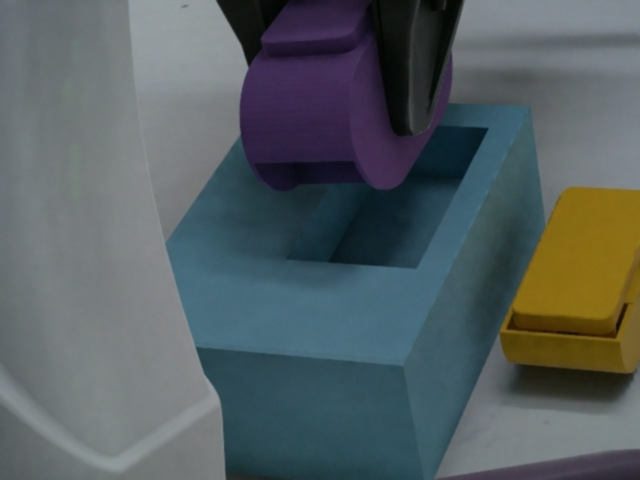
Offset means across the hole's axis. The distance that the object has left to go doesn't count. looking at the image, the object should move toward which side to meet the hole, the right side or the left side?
the right side

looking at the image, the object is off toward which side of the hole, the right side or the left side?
the left side

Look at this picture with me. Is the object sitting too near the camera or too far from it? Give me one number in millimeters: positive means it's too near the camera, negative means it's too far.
-2.2 mm

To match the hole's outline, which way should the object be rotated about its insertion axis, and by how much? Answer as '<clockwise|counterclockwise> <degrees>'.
counterclockwise 4

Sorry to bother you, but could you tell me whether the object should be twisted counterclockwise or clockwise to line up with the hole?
Counterclockwise

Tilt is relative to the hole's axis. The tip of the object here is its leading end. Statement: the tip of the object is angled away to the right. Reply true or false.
true

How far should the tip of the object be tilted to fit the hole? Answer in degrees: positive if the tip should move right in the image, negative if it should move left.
-8°

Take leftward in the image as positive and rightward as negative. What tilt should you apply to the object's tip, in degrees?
8°
